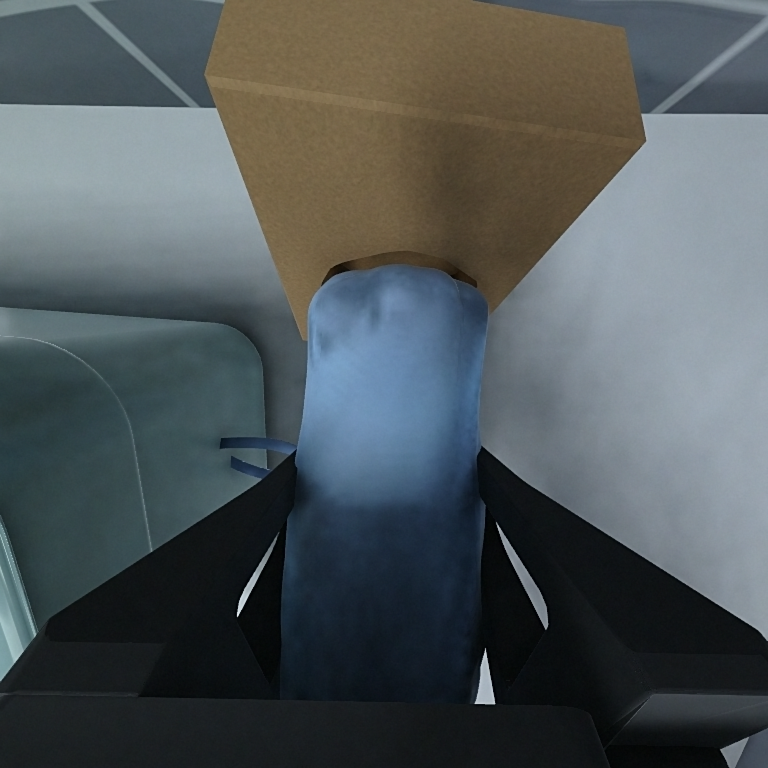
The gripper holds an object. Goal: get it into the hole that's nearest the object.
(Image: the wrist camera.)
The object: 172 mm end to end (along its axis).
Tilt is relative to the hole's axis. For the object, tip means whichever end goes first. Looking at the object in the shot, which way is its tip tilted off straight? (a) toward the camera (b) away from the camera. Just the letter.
a

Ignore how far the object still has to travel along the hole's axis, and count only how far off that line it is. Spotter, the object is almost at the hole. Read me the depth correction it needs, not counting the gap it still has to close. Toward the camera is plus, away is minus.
-17.2 mm

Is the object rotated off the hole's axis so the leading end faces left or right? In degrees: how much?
1° left

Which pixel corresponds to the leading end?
(397, 286)

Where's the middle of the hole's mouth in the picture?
(398, 296)

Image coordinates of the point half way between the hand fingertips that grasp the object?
(388, 450)

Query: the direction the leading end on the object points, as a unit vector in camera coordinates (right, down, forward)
[0.04, -1.00, 0.08]

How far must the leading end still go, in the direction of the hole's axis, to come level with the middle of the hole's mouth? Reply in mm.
6.1 mm

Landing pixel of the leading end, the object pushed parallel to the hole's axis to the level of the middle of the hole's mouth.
(398, 269)

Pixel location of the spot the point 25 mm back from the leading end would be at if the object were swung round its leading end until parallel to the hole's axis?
(394, 359)
